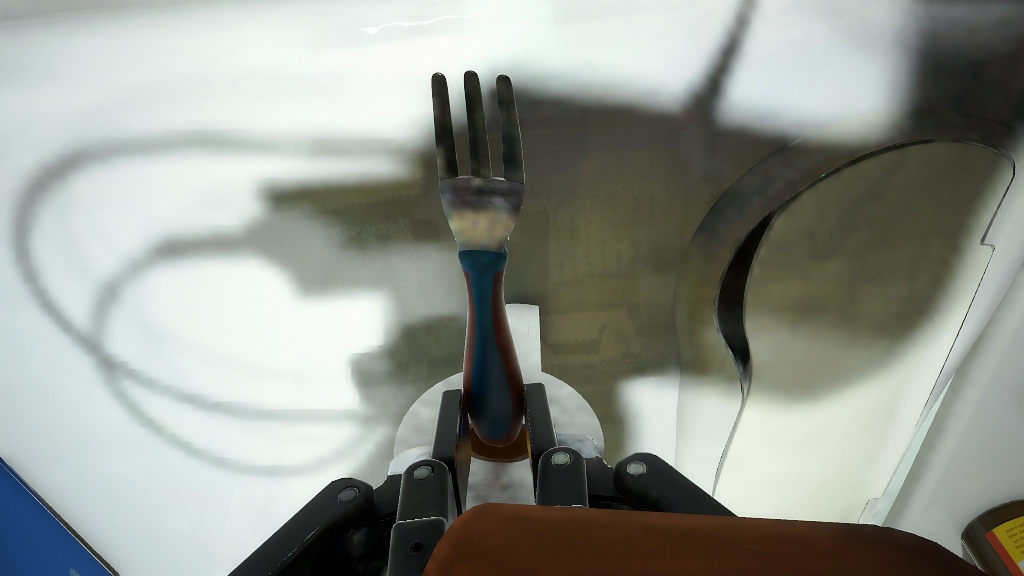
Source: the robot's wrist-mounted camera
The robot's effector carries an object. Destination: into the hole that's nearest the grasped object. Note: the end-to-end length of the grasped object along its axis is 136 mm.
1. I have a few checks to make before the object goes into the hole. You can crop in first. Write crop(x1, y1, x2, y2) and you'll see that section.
crop(340, 250, 580, 490)
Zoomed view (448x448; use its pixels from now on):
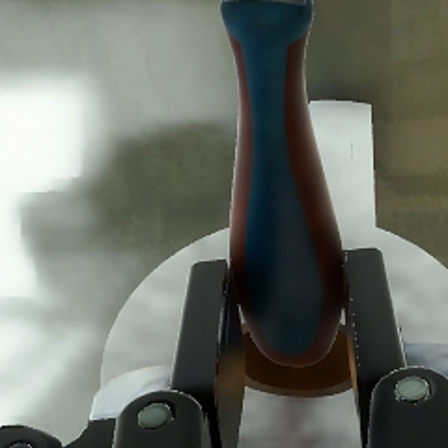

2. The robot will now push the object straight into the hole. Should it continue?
Not yet. Swing the object's rear end 4° away from the viewer, pivoting on its leading end. Shift the object 3.3 mm away from the viewer. Then push it straight in.

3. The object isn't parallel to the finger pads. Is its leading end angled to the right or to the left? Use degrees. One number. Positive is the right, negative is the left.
-3
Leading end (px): (294, 359)
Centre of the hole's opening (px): (296, 355)
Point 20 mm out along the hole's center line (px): (292, 285)
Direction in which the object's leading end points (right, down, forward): [0.02, 0.73, 0.69]
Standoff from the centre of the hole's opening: 3.1 mm
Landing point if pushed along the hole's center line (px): (295, 369)
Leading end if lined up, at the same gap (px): (296, 344)
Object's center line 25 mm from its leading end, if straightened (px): (289, 269)
